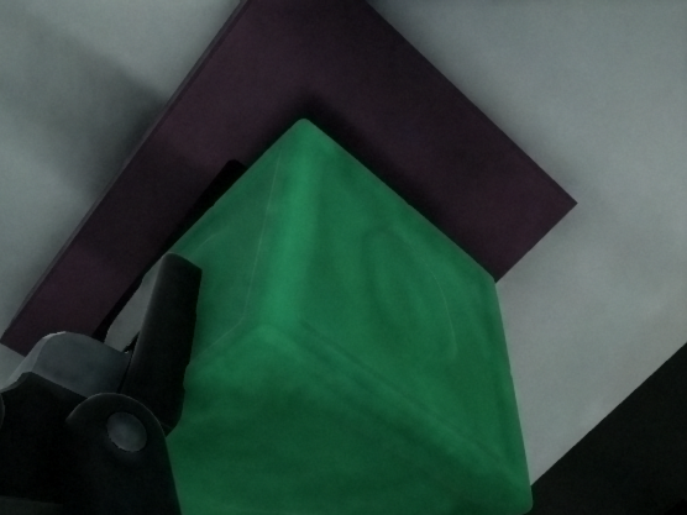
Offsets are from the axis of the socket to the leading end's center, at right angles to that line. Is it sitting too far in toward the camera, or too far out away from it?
Too far in toward the camera
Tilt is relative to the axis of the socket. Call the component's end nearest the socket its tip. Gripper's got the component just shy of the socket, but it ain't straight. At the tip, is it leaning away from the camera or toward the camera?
Toward
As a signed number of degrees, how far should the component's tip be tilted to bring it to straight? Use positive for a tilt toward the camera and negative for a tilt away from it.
-14°
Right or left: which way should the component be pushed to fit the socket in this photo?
It should be pushed to the left.
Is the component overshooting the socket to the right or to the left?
right
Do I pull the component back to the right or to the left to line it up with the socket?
left
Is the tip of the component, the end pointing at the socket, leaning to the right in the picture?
Yes
